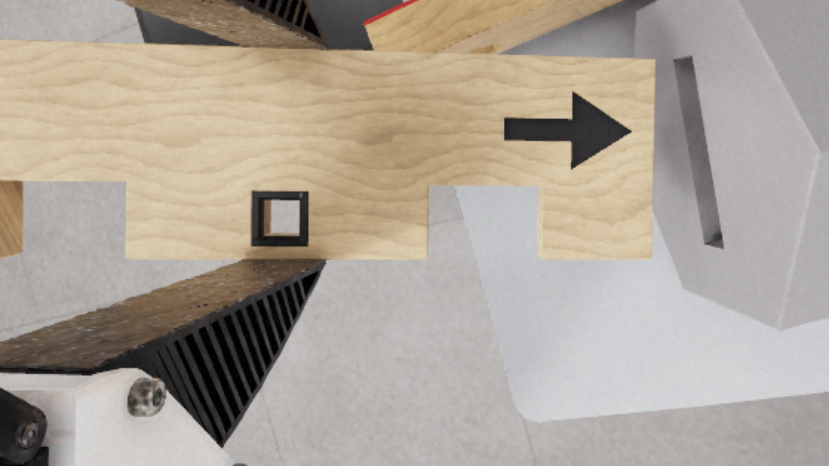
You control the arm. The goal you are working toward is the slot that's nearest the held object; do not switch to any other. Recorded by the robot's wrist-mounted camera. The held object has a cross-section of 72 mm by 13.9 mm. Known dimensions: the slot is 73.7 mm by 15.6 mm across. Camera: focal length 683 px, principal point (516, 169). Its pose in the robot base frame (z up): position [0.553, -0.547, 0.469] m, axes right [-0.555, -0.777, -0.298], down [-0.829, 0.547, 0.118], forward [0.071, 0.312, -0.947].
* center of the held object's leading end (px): (648, 159)
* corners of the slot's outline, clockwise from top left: (673, 59), (692, 54), (724, 249), (704, 244)
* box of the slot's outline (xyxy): [673, 54, 724, 249]
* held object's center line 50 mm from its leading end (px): (513, 157)
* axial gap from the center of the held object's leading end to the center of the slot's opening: 22.6 mm
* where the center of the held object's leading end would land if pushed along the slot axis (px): (703, 148)
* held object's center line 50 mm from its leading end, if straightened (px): (518, 186)

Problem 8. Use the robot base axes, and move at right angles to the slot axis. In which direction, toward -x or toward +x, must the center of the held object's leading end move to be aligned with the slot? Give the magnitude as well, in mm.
-x, 0.5 mm

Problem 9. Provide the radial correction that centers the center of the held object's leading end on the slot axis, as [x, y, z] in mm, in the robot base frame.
[-0.5, 2.8, -4.0]

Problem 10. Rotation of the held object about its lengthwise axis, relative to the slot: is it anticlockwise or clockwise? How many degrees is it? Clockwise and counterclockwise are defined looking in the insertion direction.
anticlockwise, 1°

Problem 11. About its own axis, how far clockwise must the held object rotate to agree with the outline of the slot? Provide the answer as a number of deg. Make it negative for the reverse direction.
1

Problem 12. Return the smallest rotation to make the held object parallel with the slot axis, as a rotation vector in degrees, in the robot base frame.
[4, -8, 10]

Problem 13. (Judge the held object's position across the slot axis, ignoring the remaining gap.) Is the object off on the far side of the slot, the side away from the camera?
No

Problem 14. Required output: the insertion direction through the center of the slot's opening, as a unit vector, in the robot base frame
[-0.36, -0.78, -0.51]

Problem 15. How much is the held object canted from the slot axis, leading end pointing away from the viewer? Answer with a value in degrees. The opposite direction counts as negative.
-6

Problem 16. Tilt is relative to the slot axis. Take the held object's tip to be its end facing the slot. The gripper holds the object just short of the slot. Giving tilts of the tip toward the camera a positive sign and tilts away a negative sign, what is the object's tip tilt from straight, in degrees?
+6°

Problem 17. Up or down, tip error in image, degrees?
Down 12°

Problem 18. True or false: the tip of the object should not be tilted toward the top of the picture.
False
